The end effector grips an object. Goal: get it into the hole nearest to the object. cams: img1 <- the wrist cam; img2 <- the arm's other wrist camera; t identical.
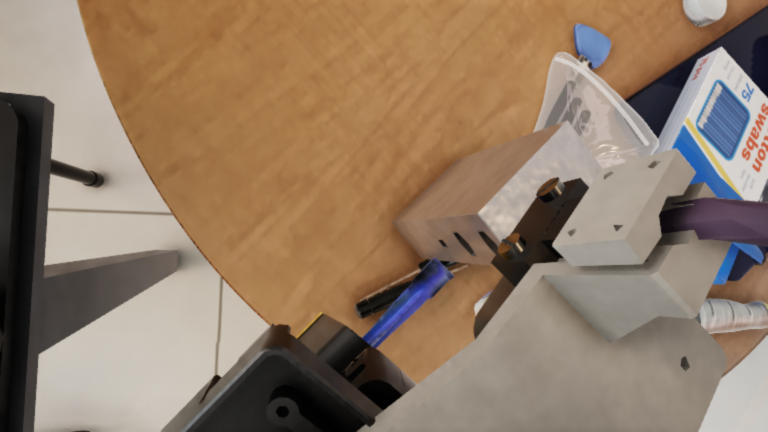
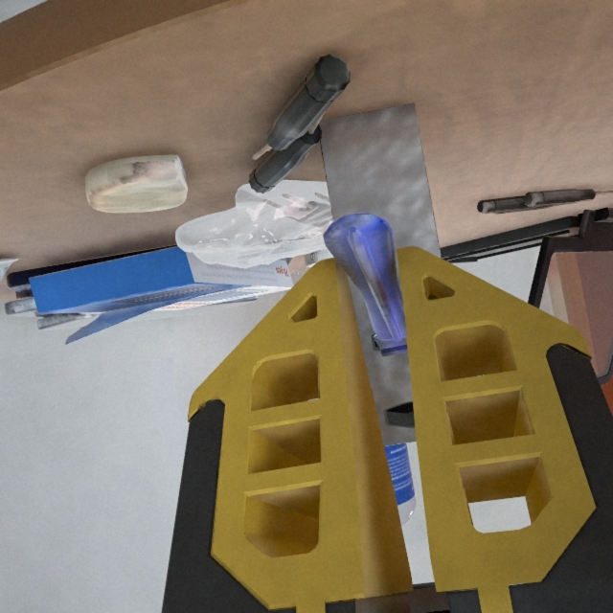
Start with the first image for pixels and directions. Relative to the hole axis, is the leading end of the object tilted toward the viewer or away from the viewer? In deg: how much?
Toward, 17°
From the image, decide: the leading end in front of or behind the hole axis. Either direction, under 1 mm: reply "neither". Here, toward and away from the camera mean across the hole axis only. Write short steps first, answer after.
Leading end at [444, 266], hole at [464, 244]
Gap along the axis ≈ 13.9 mm
Pushed straight in, it lands at [466, 243]
Its miss has a component of 1.6 px toward the viewer
Scale that way ≈ 0.83 px/mm
Offset = 1.6 / 0.83 = 1.9 mm
Final answer: In front
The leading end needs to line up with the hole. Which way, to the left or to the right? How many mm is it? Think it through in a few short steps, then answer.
Leading end at [444, 266], hole at [464, 244]
Gap along the axis ≈ 13.9 mm
Pushed straight in, it lands at [466, 243]
Its miss has a component of 0.8 px to the right
Scale that way ≈ 2.4 px/mm
Offset = 0.8 / 2.4 = 0.3 mm
Final answer: Left, 0.3 mm
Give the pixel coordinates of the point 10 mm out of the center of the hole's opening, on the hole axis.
[449, 260]
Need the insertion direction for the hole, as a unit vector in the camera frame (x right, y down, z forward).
[0.70, -0.66, 0.27]
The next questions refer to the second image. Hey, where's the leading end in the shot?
[403, 347]
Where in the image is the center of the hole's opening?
[398, 339]
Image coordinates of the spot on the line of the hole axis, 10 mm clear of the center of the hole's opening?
[399, 339]
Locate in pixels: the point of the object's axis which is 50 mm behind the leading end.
[377, 286]
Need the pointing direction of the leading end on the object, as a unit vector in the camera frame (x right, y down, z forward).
[0.22, 0.29, 0.93]
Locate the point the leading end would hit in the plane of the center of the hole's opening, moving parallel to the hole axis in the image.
[401, 346]
